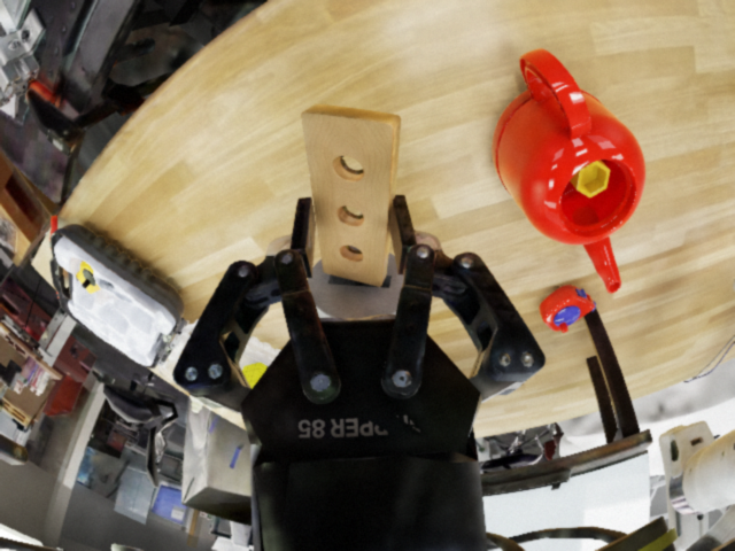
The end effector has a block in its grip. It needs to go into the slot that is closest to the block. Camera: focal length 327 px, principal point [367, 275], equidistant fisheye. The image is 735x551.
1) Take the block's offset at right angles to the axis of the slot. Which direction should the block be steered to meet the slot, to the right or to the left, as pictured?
It should be steered to the right.

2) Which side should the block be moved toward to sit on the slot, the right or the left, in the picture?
right

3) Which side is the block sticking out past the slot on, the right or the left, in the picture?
left

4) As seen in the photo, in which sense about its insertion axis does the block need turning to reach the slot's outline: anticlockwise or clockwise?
anticlockwise

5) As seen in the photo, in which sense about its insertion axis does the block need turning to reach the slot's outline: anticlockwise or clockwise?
anticlockwise

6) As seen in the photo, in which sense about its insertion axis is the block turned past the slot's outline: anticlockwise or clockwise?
clockwise

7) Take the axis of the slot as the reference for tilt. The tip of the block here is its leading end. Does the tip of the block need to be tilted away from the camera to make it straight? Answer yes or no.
no

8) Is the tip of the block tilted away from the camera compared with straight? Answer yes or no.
yes

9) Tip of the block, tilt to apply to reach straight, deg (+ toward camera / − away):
8°
